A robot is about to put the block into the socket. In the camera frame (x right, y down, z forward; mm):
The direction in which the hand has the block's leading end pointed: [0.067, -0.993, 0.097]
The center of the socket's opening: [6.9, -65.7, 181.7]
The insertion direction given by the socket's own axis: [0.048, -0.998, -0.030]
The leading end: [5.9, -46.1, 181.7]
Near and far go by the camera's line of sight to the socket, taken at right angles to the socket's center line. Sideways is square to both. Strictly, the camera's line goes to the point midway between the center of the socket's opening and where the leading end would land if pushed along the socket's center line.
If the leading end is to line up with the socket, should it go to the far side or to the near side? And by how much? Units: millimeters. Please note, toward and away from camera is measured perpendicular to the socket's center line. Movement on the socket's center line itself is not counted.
0.6 mm to the far side
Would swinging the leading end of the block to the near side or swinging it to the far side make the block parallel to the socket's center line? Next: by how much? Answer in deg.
7° to the near side
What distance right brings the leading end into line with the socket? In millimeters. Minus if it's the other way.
0.1
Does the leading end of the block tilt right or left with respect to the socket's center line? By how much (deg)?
1° right
